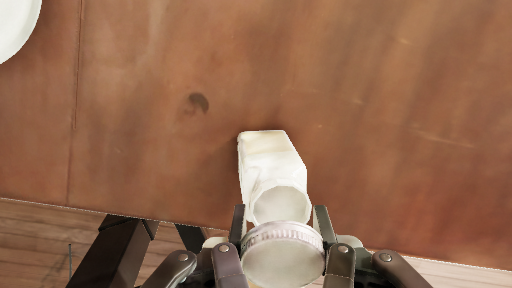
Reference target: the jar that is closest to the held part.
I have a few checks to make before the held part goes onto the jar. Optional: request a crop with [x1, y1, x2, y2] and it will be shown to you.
[170, 98, 360, 288]
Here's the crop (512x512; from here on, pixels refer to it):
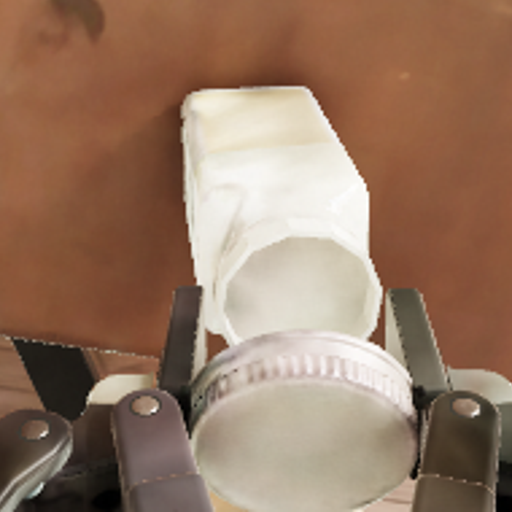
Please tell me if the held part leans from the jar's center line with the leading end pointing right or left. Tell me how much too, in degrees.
Right, 9°
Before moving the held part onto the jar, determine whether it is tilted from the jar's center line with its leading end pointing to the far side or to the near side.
Near side
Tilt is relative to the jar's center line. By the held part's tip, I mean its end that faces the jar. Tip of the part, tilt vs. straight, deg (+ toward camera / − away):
13°
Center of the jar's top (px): (299, 305)
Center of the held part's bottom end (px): (300, 408)
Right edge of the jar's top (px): (380, 282)
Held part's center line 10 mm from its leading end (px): (303, 453)
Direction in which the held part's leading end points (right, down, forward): [0.00, -0.57, 0.82]
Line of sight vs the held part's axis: 52°
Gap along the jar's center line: 36.5 mm
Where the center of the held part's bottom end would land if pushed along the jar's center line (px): (274, 309)
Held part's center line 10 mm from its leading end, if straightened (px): (309, 442)
